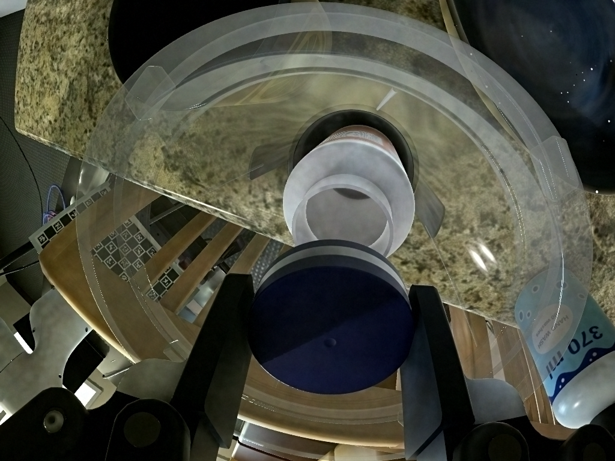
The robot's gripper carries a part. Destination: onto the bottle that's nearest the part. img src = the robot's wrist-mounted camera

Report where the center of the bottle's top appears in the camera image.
(341, 233)
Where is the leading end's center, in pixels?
(331, 309)
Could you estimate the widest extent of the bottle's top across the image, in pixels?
102 px
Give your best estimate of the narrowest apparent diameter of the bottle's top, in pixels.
92 px
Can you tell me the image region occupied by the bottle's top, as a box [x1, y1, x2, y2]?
[291, 183, 393, 277]
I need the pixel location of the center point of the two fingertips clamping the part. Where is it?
(332, 305)
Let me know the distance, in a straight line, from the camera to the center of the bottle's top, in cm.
8.9 cm
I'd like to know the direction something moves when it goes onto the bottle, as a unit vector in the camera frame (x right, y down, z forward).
[0.21, -0.42, 0.88]
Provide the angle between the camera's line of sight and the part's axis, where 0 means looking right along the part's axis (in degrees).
35°
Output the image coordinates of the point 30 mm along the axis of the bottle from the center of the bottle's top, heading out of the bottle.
(326, 293)
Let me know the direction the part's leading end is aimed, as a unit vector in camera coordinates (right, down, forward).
[0.09, -0.33, 0.94]
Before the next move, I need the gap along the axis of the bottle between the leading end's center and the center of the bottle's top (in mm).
21.5 mm
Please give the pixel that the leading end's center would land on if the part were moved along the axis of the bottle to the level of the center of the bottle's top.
(340, 266)
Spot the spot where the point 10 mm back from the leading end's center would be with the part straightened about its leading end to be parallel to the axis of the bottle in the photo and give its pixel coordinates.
(324, 336)
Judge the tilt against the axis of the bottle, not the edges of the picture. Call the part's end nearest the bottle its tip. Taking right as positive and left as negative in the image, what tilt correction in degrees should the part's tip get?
6°
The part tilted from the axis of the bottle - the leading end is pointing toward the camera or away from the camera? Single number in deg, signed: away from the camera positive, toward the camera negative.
+7
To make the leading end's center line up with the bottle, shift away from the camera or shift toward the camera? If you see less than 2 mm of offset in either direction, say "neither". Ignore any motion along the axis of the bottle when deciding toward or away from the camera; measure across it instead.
toward
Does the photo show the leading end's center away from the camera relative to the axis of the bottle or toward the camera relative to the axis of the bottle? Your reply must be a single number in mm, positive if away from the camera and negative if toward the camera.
+11.6
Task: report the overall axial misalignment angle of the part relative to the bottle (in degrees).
9°
